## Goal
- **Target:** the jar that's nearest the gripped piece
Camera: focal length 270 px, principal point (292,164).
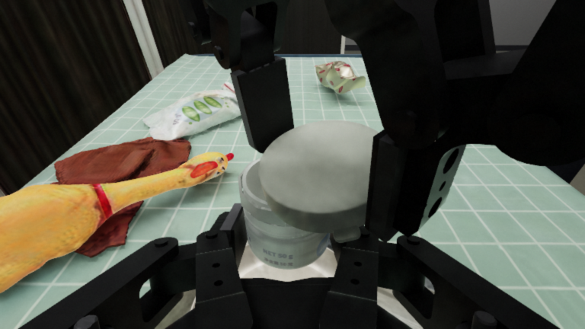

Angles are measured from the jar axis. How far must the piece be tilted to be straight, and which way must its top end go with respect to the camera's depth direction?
7 degrees, top end away from the camera
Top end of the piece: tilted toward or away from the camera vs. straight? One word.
toward
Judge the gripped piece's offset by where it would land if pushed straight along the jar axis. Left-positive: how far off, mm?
-18.1 mm
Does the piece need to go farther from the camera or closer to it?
Farther from the camera, by 19.9 mm.
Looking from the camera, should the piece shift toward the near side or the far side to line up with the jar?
Far side
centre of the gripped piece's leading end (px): (328,182)
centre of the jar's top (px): (288,175)
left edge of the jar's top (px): (242,173)
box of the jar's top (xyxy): [241, 151, 334, 207]
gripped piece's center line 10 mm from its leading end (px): (326,164)
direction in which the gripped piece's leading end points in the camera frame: [0.16, 0.73, 0.66]
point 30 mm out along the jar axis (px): (287,121)
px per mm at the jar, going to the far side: 1.2
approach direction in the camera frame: [0.00, 0.82, 0.58]
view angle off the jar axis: 52°
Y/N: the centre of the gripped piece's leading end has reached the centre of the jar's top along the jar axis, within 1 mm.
no
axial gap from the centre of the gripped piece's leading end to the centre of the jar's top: 13.0 mm
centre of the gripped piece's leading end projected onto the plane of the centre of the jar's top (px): (325,205)
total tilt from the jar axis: 12°
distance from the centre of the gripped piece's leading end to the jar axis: 26.9 mm
